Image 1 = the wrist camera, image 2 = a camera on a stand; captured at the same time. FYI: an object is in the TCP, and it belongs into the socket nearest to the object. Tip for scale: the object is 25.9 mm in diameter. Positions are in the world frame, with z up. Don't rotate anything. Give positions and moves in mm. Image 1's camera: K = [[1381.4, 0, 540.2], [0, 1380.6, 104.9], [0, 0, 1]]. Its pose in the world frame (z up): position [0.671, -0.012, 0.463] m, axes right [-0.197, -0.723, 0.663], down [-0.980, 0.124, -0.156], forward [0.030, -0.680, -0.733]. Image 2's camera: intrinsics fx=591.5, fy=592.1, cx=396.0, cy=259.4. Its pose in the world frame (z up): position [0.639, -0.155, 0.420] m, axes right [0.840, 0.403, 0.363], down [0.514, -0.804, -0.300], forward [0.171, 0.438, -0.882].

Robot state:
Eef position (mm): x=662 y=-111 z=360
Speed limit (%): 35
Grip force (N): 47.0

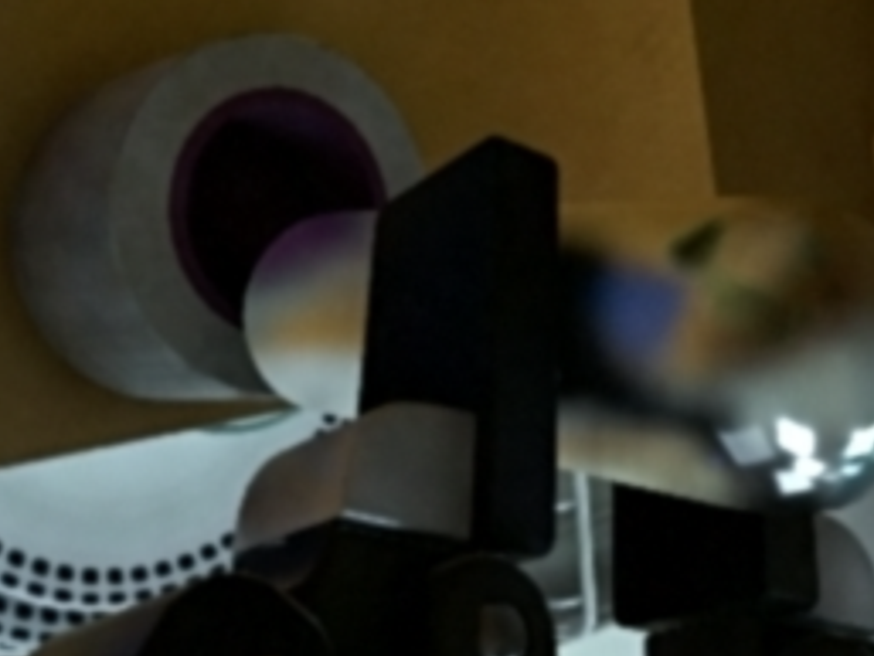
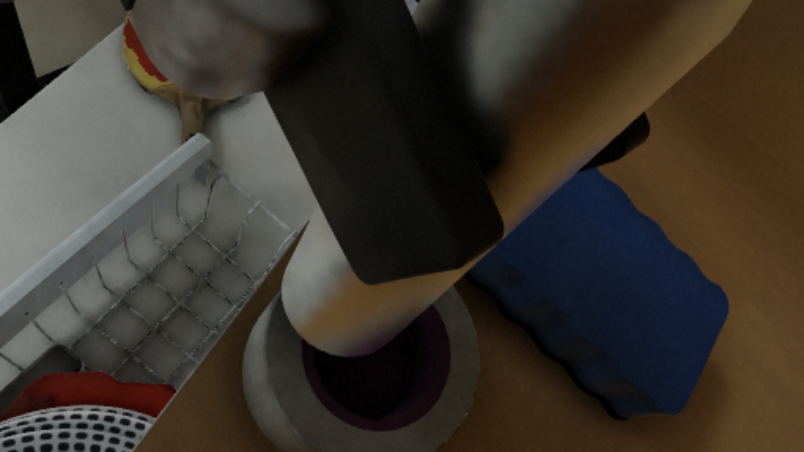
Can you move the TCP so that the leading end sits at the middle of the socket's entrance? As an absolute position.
x=676 y=-113 z=350
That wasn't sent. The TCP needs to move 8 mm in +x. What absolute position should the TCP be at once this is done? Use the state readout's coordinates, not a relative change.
x=670 y=-111 z=360
